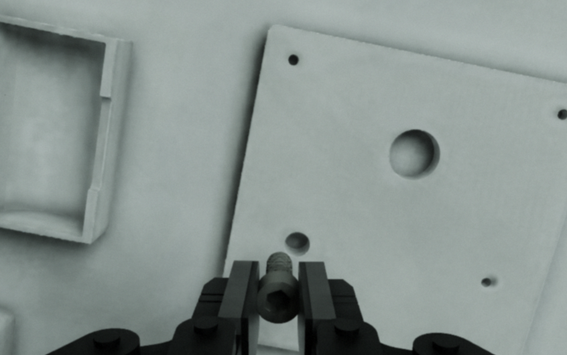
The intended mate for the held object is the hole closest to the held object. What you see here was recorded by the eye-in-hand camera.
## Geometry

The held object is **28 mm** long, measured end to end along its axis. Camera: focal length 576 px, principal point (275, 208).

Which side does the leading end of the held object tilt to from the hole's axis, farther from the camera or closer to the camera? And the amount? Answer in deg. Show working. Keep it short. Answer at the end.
If it were straight, the held object would be seen about 19° from end-on
It's seen about 22° from end-on
Its tail end leans 22 - 19 = 3° farther from the camera, so its leading end points closer to the camera
Final answer: Closer, 3°

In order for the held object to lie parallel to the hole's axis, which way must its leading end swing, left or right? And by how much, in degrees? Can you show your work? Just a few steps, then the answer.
Leading end at (279, 263)
20 mm back along its center line: (278, 290)
If it were straight, that would be at (279, 287)
The difference has a component of 1.1 px left
At about 3.62 px/mm, that's 1.1 / 3.62 = 0.3 mm
Its tail end leans asin(0.3 / 20) = 1° that way, so its leading end points right
Final answer: Left, 1°

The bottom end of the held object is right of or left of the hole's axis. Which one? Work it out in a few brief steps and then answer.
Leading end at (279, 263), hole at (297, 244)
Gap along the axis ≈ 21.3 mm
Pushed straight in, it lands at (279, 244)
Its miss has a component of 17.4 px left
Scale that way ≈ 2.89 px/mm
Offset = 17.4 / 2.89 = 6.0 mm
Final answer: Left

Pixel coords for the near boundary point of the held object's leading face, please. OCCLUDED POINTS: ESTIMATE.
(278, 251)

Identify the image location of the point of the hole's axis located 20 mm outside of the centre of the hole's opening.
(298, 263)

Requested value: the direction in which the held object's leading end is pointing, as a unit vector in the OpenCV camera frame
[0.02, -0.28, 0.96]

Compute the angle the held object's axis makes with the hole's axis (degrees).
3°
